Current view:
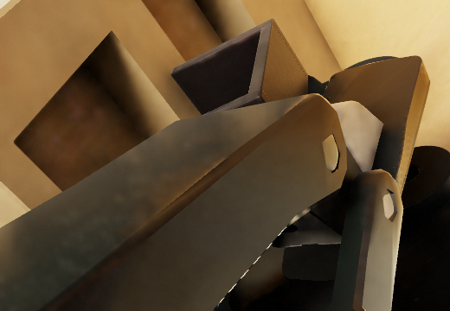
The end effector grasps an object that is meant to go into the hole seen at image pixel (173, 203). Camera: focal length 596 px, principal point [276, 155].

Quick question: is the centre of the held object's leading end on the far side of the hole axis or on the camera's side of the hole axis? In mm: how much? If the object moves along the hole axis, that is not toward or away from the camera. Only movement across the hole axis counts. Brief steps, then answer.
Leading end at [240, 210], hole at [173, 203]
Gap along the axis ≈ 5.6 mm
Pushed straight in, it lands at [224, 212]
Its miss has a component of 48.8 px away from the camera
Scale that way ≈ 2.49 px/mm
Offset = 48.8 / 2.49 = 19.6 mm
Answer: 19.6 mm to the far side
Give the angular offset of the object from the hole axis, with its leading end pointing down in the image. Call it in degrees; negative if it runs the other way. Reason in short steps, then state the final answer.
Leading end at [240, 210]
50 mm back along its center line: [416, 143]
If it were straight, that would be at [417, 181]
The difference has a component of 38.8 px up in the image
At about 4.29 px/mm, that's 38.8 / 4.29 = 9.0 mm
Its rear end leans asin(9.0 / 50) = 10° that way, so its leading end points down in the image
Answer: 10
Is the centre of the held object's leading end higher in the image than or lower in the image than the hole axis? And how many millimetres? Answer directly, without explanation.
4.6 mm lower
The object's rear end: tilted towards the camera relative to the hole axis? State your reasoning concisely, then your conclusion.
If it were straight, the object would be seen about 54° from end-on
It's seen about 64° from end-on
Its rear end leans 64 - 54 = 10° away from the camera, so its leading end points towards the camera
Answer: no
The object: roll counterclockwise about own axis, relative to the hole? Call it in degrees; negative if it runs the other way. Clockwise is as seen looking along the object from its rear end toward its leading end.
0
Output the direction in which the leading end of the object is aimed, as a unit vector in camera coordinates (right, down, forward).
[-0.86, 0.36, 0.35]
